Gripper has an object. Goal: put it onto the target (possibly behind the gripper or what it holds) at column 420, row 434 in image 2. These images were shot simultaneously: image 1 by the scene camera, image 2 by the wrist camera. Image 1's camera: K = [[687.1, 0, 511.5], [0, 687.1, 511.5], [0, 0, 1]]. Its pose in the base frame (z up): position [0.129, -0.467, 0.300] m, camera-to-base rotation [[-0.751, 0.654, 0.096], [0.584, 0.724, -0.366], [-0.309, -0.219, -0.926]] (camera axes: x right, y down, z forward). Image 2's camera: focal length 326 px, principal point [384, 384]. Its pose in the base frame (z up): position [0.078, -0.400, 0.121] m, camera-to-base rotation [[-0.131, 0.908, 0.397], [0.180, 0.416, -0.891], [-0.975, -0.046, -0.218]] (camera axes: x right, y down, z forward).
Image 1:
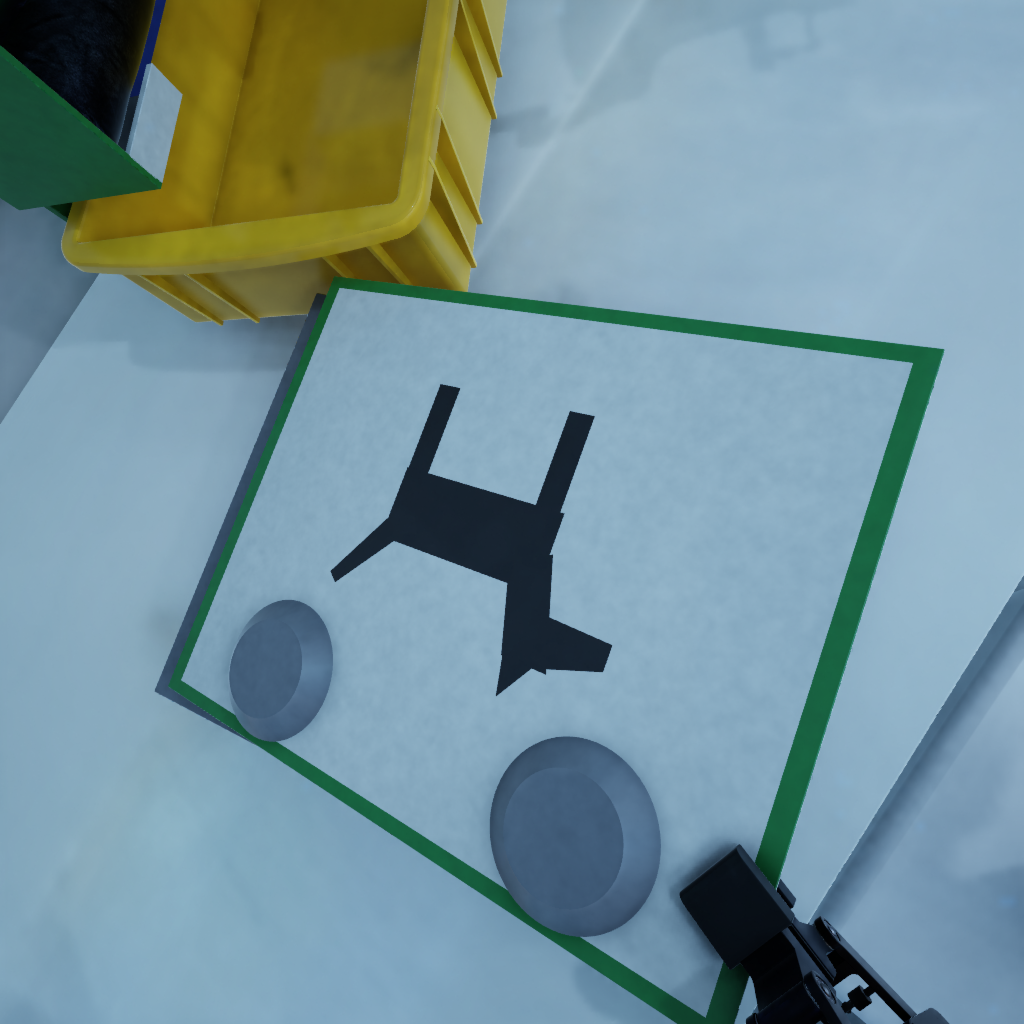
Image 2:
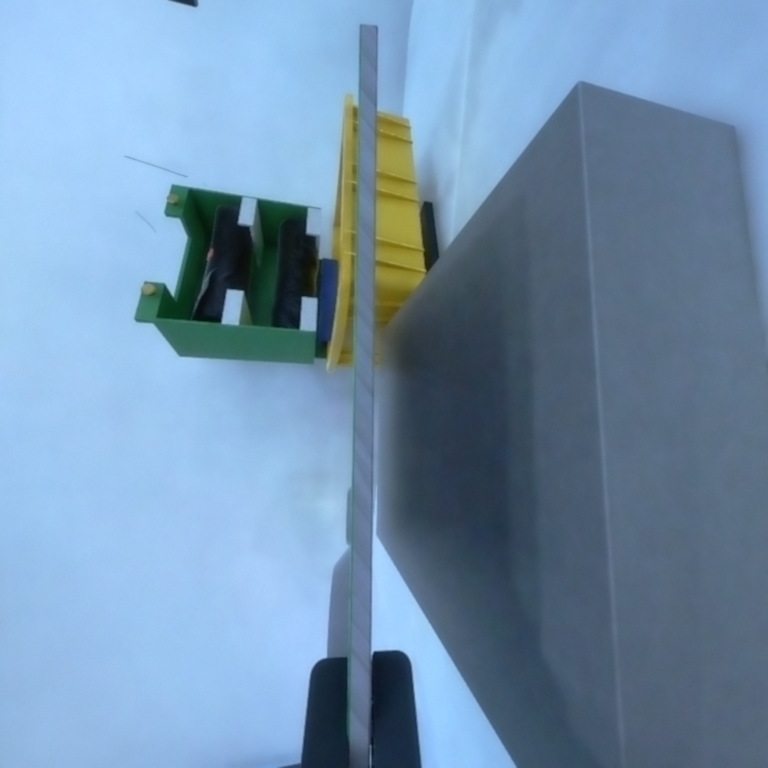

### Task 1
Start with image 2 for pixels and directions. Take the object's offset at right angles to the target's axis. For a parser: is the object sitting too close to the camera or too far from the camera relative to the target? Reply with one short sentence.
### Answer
It is too close to the camera.
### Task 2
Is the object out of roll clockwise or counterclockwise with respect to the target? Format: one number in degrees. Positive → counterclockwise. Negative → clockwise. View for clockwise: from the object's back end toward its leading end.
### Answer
-1
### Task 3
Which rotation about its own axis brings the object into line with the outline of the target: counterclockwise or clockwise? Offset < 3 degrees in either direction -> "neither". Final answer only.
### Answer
neither
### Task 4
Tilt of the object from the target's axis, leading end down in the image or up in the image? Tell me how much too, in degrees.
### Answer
up, 1 degree
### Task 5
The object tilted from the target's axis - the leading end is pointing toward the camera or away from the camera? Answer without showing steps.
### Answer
toward
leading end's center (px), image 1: [478, 556]
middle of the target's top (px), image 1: [476, 569]
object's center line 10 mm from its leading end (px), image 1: [463, 550]
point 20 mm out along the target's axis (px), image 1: [456, 561]
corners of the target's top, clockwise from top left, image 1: [315, 290], [898, 410], [722, 997], [151, 692]
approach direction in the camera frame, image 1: [0.31, 0.22, 0.93]
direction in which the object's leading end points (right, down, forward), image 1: [0.44, 0.25, 0.86]
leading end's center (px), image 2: [365, 426]
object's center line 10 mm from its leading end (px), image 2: [346, 426]
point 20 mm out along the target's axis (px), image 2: [387, 433]
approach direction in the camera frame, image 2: [0.97, 0.05, 0.22]
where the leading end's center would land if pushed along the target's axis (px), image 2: [429, 427]
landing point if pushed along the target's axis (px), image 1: [512, 571]
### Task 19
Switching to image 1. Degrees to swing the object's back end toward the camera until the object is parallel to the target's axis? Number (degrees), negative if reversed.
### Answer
9
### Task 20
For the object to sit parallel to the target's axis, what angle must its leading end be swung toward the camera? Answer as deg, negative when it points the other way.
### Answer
-9
